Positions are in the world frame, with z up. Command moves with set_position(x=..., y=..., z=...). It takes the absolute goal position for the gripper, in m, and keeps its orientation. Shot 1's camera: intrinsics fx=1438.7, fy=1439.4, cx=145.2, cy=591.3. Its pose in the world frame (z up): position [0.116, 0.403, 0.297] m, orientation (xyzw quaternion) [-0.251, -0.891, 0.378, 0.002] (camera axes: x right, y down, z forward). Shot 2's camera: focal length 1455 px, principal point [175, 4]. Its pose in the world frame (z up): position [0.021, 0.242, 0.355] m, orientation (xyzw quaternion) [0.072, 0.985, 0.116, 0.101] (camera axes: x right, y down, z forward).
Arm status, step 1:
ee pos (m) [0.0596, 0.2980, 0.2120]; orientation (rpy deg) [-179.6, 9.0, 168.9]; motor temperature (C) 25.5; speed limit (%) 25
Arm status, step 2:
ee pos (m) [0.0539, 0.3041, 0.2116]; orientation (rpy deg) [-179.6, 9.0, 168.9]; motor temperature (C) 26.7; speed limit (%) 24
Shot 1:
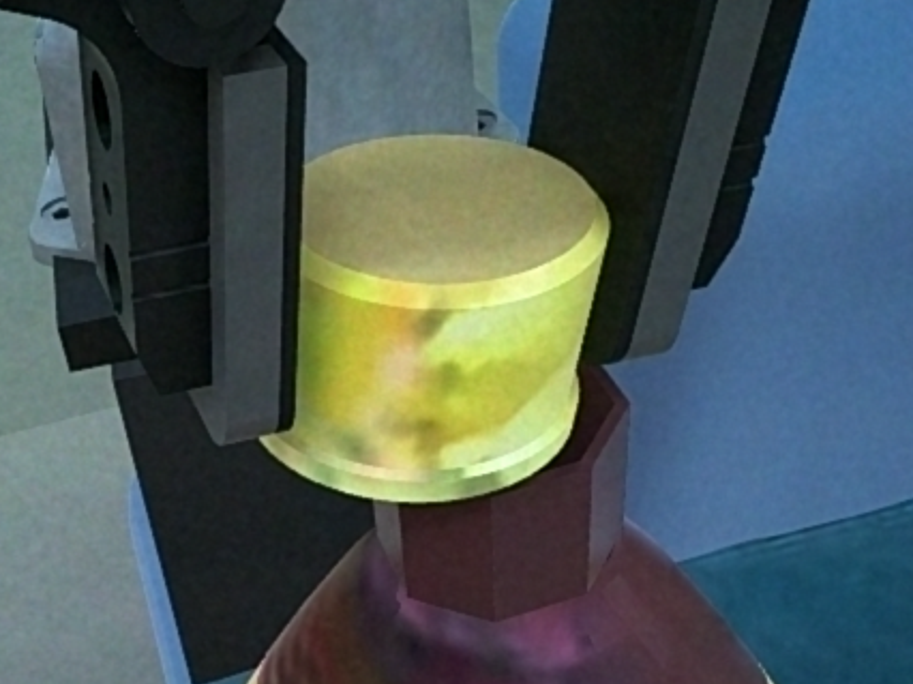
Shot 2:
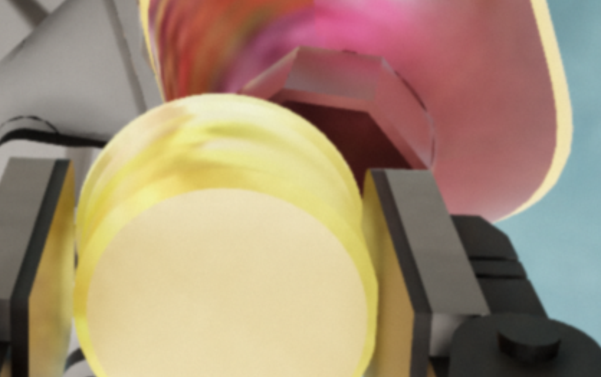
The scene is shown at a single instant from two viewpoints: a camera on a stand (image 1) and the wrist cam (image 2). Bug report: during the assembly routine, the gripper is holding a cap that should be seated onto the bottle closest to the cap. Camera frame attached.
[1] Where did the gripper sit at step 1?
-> [0.0596, 0.2980, 0.2120]
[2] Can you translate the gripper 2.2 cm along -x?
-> set_position(x=0.0319, y=0.3041, z=0.2116)
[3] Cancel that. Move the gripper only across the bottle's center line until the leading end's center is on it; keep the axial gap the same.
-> set_position(x=0.0433, y=0.3040, z=0.2116)
